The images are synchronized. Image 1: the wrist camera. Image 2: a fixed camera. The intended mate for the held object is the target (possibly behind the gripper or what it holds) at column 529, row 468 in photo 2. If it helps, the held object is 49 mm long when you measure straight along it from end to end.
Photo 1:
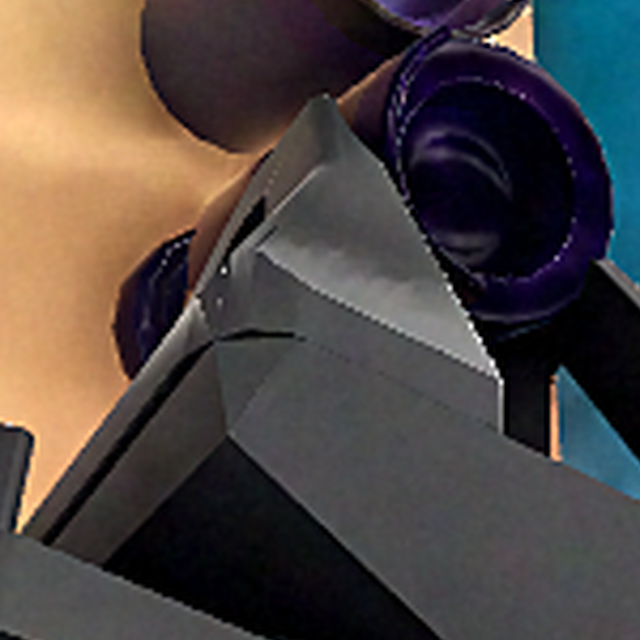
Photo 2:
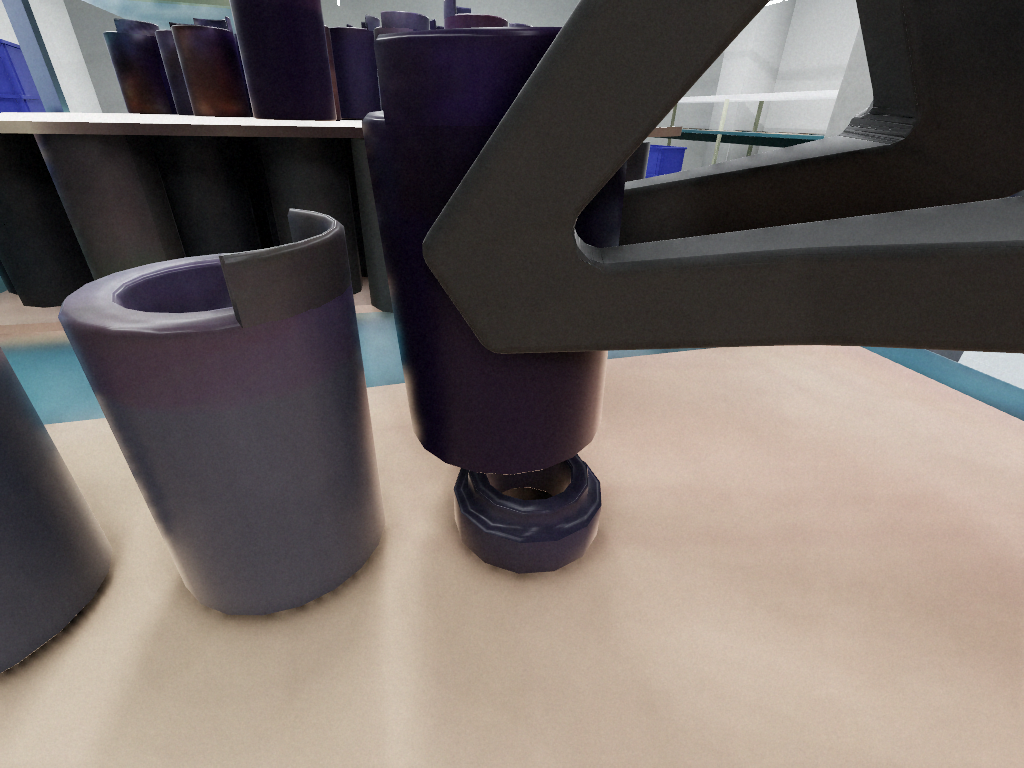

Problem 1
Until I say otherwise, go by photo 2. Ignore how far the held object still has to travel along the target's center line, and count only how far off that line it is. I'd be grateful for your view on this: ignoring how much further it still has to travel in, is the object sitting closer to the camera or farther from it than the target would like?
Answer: farther

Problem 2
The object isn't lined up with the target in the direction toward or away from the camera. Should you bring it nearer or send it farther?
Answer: Nearer

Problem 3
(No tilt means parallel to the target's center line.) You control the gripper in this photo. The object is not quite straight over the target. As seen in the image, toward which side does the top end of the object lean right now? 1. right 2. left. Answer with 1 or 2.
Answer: 2

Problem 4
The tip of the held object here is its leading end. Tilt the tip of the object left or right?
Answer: Left

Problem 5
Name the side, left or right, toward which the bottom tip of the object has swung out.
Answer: right

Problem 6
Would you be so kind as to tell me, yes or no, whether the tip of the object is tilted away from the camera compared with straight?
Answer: Yes

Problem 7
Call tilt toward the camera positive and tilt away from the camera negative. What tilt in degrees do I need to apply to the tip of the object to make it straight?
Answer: +3°

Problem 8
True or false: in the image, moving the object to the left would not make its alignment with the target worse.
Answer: False

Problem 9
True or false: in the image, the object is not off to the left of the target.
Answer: False
